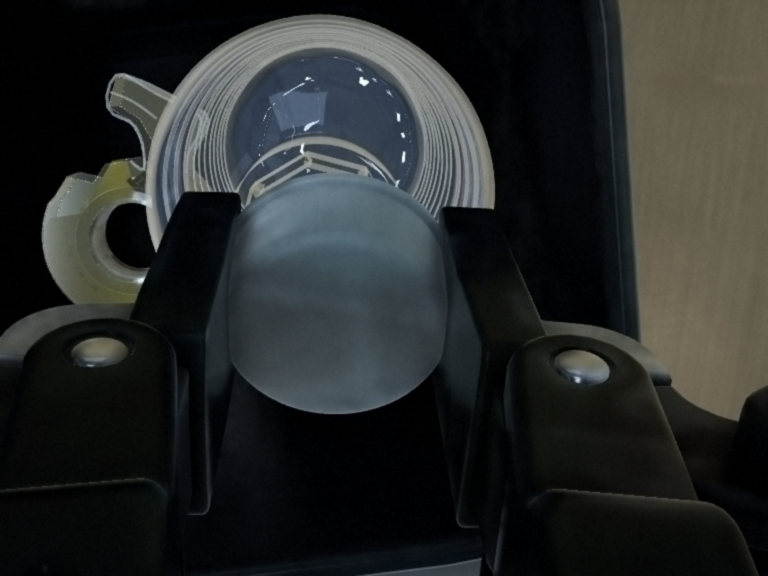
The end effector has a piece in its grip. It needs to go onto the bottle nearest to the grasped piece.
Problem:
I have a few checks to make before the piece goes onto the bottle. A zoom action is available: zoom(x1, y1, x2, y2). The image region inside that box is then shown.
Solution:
zoom(120, 40, 540, 460)
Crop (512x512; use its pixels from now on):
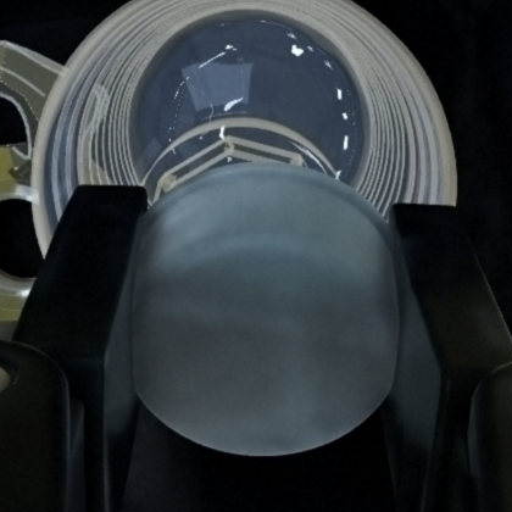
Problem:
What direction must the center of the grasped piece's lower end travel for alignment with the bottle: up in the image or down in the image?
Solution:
Up
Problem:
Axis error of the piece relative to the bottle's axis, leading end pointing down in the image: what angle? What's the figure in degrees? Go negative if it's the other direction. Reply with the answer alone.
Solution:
-23
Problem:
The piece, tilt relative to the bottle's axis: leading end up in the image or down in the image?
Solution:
Up
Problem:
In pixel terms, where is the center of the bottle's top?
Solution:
(241, 243)
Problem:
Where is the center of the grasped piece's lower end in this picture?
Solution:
(264, 284)
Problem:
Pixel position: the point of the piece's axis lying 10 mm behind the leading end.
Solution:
(262, 344)
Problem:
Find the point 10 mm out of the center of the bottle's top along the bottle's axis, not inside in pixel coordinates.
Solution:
(240, 259)
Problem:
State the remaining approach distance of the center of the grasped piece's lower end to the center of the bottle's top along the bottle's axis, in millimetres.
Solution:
Unclear from nearly end-on: about 0 to 10 mm. A look from the side would help.
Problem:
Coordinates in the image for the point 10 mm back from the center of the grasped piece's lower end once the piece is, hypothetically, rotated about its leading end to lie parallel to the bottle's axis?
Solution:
(264, 305)
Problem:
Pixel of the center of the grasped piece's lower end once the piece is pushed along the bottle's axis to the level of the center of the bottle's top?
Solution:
(263, 271)
